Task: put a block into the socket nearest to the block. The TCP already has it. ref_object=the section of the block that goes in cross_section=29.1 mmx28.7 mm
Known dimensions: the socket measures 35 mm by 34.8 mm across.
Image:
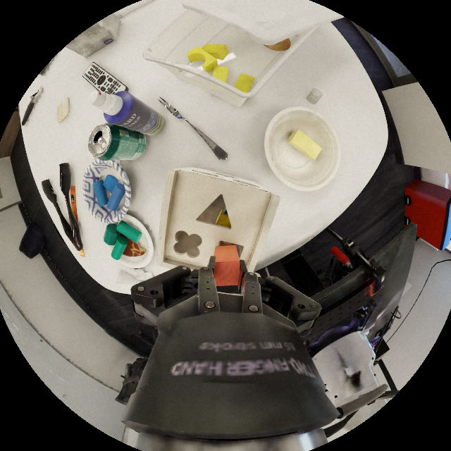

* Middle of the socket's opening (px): [228, 253]
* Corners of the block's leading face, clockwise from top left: [215, 246], [236, 244], [236, 264], [216, 265]
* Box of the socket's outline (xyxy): [214, 240, 244, 266]
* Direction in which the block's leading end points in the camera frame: [-0.01, -0.16, 0.99]
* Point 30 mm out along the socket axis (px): [228, 265]
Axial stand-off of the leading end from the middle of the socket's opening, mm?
Can't tell exactly from this far: roughly 0 to 16 mm. A closer look would settle it.
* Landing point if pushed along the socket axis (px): [226, 253]
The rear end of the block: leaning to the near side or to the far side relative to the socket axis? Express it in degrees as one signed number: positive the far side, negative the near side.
-11
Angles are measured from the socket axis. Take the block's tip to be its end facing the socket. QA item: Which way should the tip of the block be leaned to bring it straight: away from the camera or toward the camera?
The tip should be leaned 11° toward the camera.
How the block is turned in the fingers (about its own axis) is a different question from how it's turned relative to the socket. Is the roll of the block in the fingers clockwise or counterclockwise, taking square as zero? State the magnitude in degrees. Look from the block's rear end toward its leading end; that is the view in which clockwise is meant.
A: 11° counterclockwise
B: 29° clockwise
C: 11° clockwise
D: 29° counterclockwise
A
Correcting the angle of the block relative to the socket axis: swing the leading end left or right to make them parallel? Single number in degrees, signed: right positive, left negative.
1
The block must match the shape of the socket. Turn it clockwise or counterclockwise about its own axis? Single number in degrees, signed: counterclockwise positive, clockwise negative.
-18
